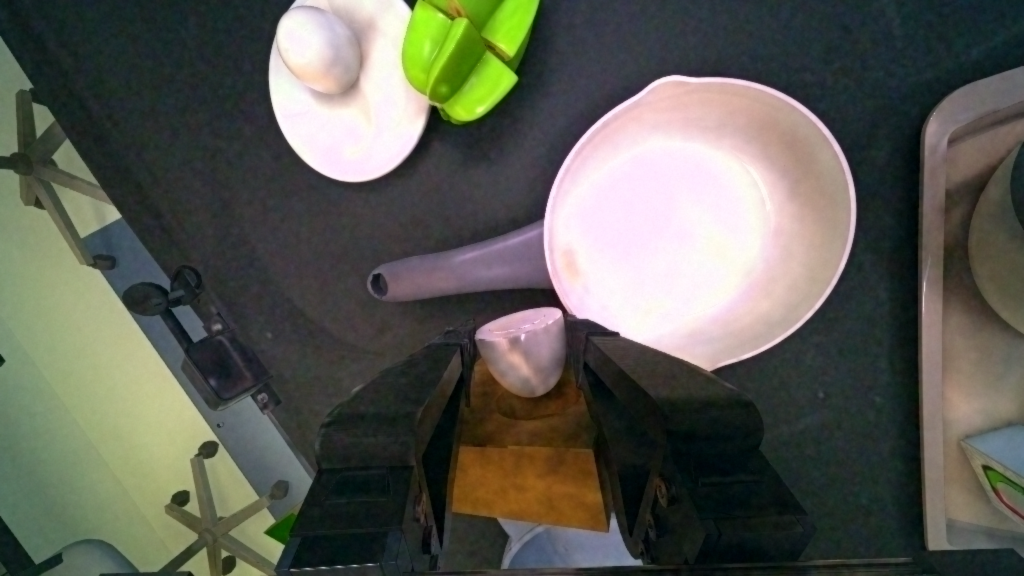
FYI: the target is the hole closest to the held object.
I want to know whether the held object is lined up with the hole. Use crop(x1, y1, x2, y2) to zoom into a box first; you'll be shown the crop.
crop(470, 270, 650, 450)
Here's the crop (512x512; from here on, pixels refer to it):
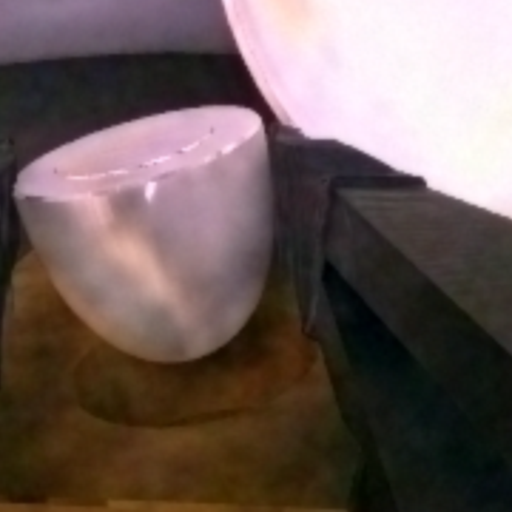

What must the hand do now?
Swing the held object's rear end 4° right, pivoting on its leading end. Move the held object 1.5 mm farther from the camera. Then guide it straight in.

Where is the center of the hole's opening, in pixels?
(193, 358)

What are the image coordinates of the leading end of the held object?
(192, 349)

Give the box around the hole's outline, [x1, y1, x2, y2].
[71, 302, 319, 428]

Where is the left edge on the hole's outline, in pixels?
(70, 383)

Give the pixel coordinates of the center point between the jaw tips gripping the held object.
(141, 151)

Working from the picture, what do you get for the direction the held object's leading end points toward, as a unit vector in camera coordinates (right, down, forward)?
[0.27, 0.95, 0.14]

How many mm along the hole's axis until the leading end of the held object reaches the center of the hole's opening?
2.1 mm

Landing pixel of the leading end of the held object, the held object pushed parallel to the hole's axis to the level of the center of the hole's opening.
(195, 362)
